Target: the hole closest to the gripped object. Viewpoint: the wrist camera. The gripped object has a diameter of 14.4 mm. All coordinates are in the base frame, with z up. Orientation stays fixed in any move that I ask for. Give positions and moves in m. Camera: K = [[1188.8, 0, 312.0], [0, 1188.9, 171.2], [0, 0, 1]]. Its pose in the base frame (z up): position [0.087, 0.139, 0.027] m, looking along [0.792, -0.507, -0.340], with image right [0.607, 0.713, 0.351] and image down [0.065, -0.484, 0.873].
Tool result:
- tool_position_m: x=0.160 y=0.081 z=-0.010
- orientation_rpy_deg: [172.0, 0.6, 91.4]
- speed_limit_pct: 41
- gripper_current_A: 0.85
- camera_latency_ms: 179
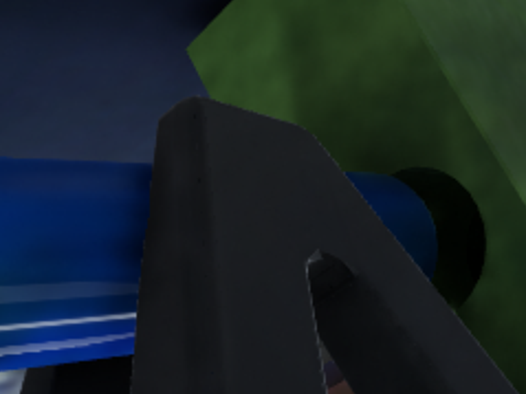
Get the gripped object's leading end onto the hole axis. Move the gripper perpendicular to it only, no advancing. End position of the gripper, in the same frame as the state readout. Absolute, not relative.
x=0.160 y=0.084 z=-0.009

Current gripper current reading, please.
0.85 A

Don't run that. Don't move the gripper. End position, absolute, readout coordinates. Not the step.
x=0.160 y=0.081 z=-0.010
